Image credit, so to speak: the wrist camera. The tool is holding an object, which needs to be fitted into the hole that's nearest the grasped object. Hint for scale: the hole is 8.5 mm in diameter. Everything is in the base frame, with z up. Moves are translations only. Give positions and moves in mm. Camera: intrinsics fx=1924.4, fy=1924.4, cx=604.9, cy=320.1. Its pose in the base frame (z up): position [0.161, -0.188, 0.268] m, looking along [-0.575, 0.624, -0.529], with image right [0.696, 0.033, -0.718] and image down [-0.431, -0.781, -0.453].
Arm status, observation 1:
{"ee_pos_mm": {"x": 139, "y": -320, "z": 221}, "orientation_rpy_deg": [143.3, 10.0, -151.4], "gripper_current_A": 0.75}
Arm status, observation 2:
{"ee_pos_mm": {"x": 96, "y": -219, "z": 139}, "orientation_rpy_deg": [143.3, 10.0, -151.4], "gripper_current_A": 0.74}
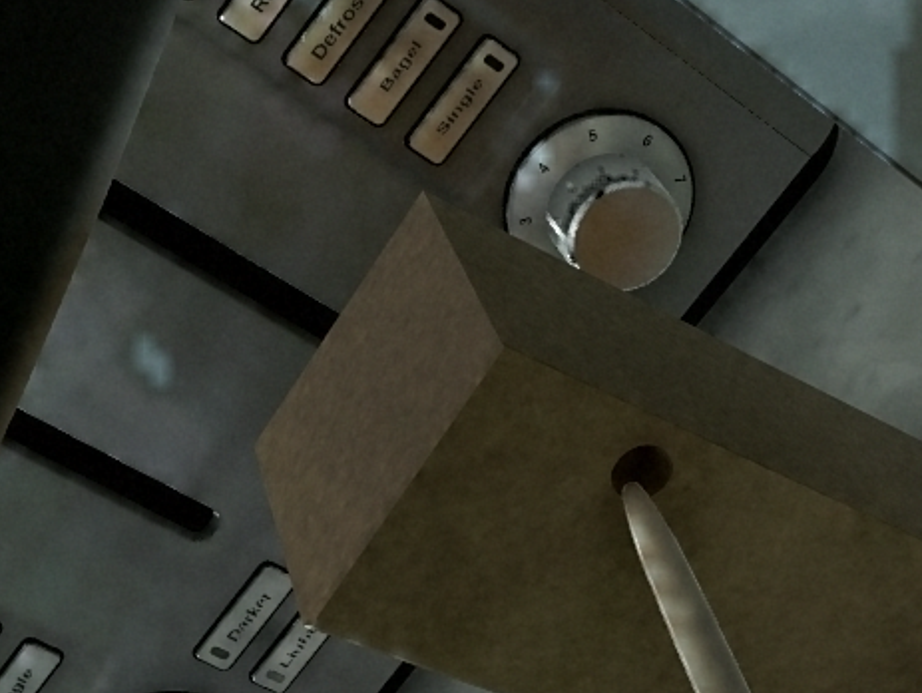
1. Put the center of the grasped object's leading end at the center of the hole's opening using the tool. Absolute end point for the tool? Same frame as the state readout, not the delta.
{"x": 97, "y": -217, "z": 138}

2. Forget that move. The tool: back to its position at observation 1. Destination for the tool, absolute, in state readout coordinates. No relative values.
{"x": 139, "y": -320, "z": 221}
